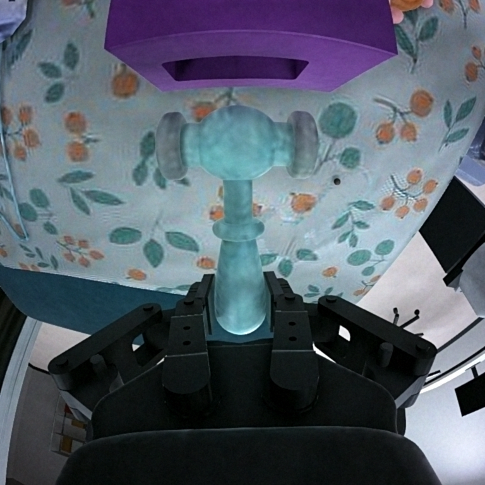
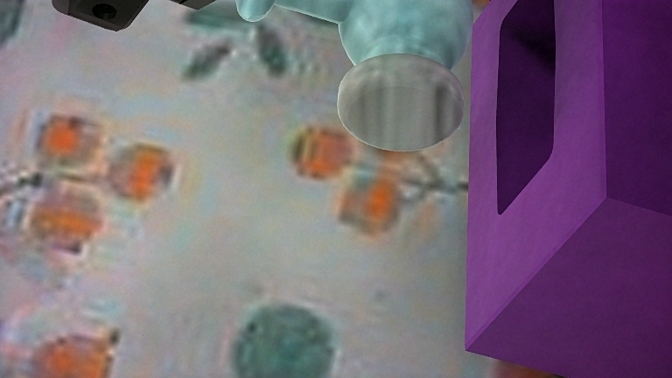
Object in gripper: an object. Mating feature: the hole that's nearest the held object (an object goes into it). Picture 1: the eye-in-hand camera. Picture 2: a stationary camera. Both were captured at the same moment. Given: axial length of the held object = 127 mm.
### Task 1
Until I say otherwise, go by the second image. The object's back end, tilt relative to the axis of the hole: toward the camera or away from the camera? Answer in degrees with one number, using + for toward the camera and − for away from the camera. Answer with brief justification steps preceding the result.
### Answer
Leading end at (466, 36)
30 mm back along its center line: (368, 5)
If it were straight, that would be at (367, 5)
The difference has a component of 0.1 px toward the camera
At about 0.96 px/mm, that's 0.1 / 0.96 = 0.1 mm
Its back end leans asin(0.1 / 30) = 0° that way
Answer: 0
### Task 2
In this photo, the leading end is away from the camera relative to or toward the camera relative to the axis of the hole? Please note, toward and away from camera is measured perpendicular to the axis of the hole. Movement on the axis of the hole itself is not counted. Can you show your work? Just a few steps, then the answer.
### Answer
The second image: leading end at (466, 36), hole at (525, 85)
The first image: leading end at (236, 105), hole at (235, 68)
Let g be the gap along the axis, d the offset away from the second image's camera, and s the offset downward in the second image
s ≈ -8.4 mm
In the second image it looks 19.6 mm out along the axis: 0.94 g + 0.35 d = 19.6
In the first image it looks 0.4 mm across the axis (right is positive): -0.67 d + 0.75 s = 0.4
Solving: g = 24.6 mm, d = -10.0 mm
Answer: Toward
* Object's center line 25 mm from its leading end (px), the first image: (236, 156)
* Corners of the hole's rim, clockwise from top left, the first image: (158, 62), (311, 59), (294, 80), (176, 82)
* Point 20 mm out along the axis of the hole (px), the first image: (235, 102)
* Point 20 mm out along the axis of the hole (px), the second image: (462, 65)
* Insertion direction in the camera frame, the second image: [0.93, 0.26, 0.27]
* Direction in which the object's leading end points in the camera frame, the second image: [0.92, 0.26, 0.28]
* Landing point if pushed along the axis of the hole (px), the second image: (545, 60)
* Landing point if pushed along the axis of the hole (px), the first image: (236, 60)
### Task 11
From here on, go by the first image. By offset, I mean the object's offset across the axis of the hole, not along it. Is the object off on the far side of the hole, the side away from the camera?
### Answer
No
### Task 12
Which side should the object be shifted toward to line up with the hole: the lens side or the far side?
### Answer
the far side
